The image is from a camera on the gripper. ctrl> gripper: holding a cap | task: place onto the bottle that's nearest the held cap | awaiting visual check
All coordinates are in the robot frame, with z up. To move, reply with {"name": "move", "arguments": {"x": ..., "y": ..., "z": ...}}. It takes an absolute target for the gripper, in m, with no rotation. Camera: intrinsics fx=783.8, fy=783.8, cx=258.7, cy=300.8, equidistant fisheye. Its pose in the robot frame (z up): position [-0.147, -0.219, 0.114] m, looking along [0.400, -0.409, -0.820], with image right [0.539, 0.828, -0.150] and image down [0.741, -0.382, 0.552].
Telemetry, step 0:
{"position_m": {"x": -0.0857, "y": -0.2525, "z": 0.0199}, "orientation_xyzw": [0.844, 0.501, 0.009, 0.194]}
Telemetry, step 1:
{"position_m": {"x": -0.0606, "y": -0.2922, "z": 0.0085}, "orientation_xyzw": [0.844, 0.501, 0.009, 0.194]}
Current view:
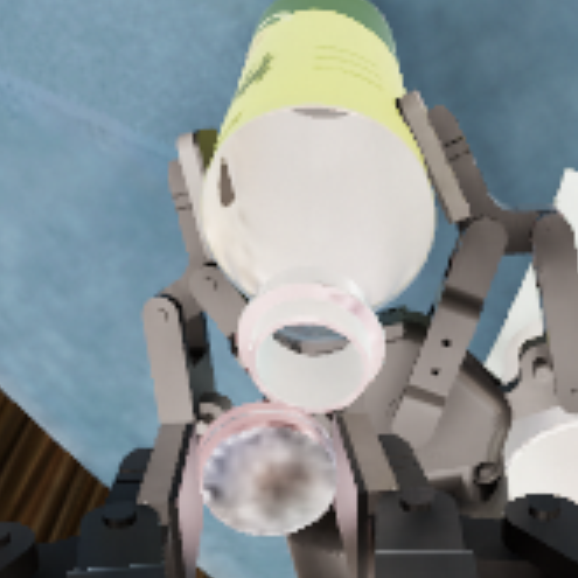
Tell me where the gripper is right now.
{"x": -0.0606, "y": -0.2922, "z": 0.0085}
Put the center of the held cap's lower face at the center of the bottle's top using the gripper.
{"name": "move", "arguments": {"x": -0.0709, "y": -0.2769, "z": -0.0022}}
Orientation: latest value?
[0.844, 0.501, 0.009, 0.194]
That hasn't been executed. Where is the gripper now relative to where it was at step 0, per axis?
{"x": 0.0251, "y": -0.0397, "z": -0.0114}
